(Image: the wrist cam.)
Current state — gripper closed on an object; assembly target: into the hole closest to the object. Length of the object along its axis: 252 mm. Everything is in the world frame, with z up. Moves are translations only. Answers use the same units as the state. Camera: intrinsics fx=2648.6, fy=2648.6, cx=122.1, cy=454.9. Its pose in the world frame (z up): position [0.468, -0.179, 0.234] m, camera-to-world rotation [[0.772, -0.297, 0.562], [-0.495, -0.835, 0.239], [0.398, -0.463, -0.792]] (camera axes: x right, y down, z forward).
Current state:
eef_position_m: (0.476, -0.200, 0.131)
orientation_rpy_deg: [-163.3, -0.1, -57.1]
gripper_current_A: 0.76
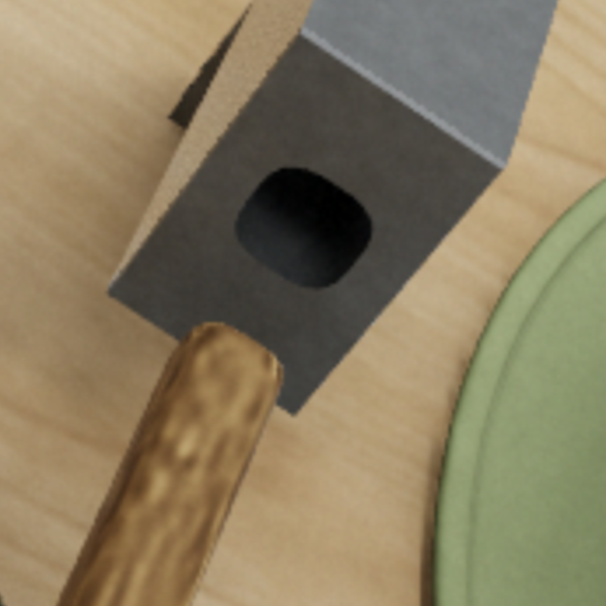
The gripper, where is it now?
(0.476, -0.200, 0.131)
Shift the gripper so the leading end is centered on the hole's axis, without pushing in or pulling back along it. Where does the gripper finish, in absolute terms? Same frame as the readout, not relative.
(0.476, -0.202, 0.127)
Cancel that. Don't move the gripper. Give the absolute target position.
(0.476, -0.200, 0.131)
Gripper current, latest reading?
0.76 A
